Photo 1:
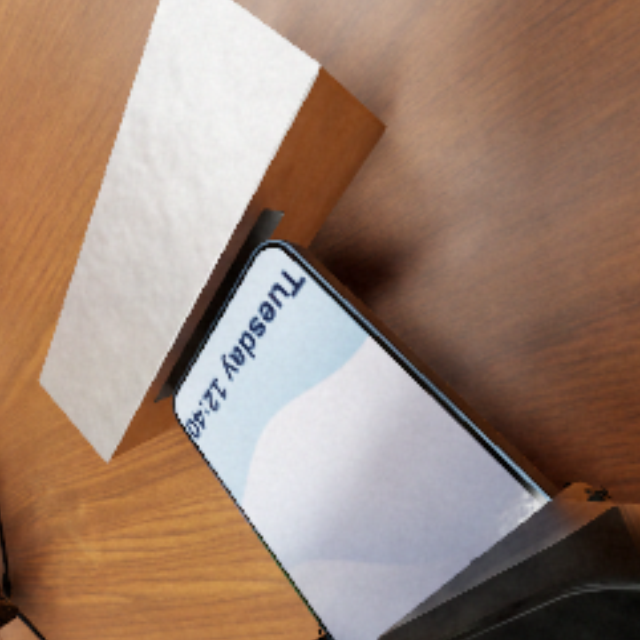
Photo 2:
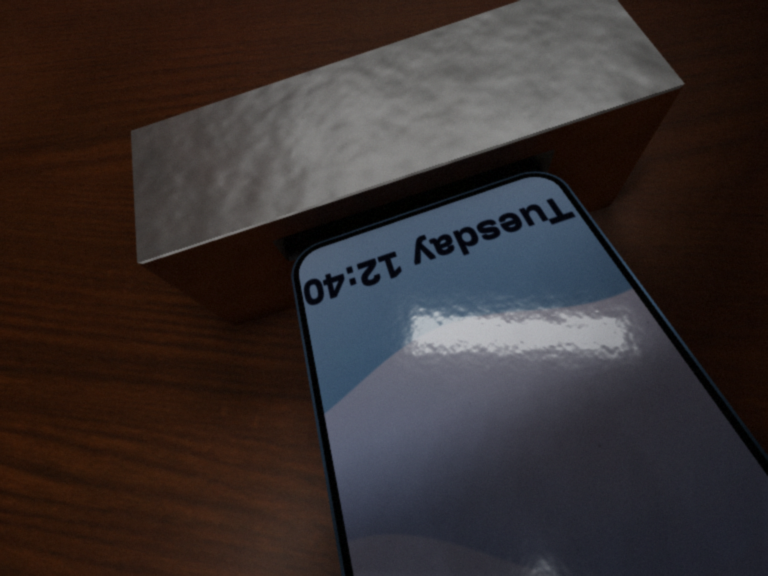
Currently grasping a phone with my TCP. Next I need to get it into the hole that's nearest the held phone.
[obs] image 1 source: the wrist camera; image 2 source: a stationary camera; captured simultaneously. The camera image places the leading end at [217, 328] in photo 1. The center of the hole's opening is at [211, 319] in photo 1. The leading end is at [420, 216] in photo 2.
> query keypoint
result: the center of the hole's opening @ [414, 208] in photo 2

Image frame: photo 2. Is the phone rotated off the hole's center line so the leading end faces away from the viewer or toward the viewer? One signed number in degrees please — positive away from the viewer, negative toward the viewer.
10

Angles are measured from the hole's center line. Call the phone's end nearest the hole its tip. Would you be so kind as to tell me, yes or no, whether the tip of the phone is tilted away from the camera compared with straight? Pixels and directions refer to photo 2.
Yes

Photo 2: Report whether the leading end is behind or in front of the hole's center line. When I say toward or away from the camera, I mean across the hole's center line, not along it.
in front
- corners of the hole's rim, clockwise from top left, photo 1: [263, 208], [285, 211], [176, 393], [152, 403]
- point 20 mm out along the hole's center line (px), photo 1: [252, 359]
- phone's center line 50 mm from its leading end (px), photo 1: [314, 446]
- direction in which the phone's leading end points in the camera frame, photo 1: [-0.59, -0.72, 0.35]
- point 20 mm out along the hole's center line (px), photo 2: [436, 268]
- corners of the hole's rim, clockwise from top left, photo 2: [271, 241], [555, 148], [545, 178], [288, 262]
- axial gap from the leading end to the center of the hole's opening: 5 mm
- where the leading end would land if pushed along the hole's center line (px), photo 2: [415, 203]
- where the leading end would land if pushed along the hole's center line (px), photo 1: [207, 319]
